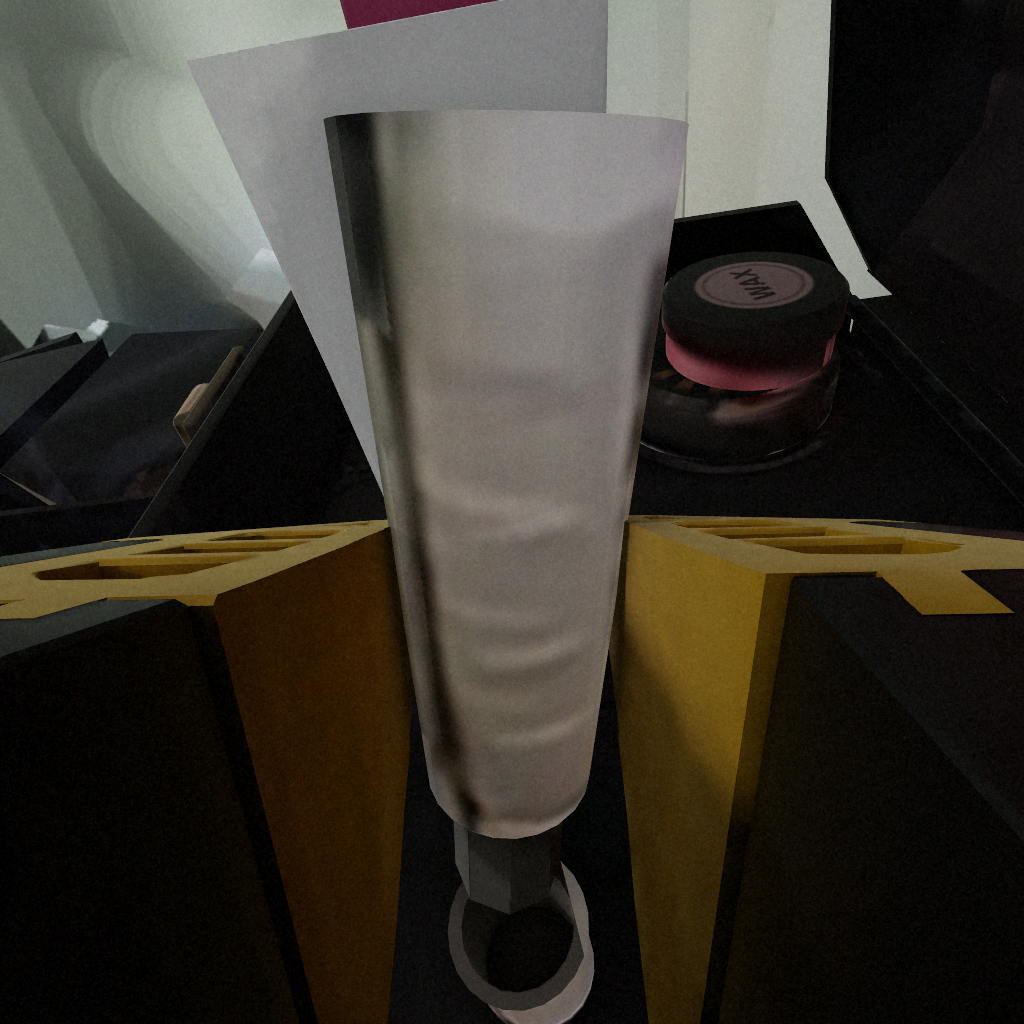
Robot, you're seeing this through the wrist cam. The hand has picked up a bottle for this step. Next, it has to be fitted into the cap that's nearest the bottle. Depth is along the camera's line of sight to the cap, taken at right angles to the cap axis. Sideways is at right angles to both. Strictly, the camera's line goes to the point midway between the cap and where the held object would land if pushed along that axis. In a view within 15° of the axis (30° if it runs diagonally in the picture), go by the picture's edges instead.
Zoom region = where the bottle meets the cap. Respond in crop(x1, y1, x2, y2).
crop(210, 454, 780, 1024)
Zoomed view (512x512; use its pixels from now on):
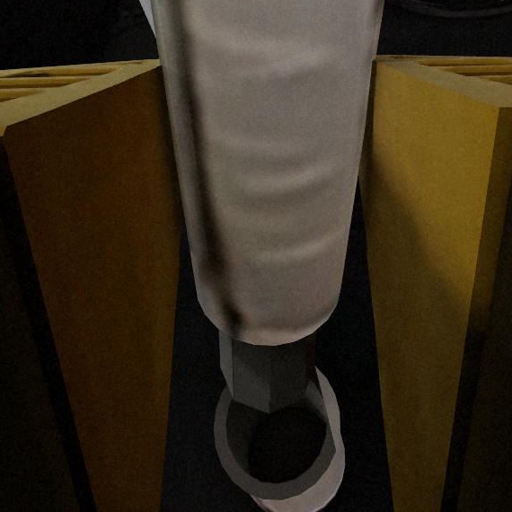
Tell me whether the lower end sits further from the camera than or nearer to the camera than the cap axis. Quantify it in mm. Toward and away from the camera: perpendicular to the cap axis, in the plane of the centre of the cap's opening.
7 mm further
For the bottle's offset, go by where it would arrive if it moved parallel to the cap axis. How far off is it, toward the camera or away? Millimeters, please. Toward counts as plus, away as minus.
-7 mm
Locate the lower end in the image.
(267, 366)
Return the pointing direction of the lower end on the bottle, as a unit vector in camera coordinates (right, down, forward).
[0.00, 0.88, 0.47]
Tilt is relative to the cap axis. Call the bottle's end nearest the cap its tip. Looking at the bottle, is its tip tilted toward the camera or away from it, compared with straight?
toward
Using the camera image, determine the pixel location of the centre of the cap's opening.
(276, 421)
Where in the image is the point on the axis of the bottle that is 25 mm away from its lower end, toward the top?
(267, 271)
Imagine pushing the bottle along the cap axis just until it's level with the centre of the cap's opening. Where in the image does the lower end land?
(272, 379)
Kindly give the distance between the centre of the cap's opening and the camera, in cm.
12.6 cm
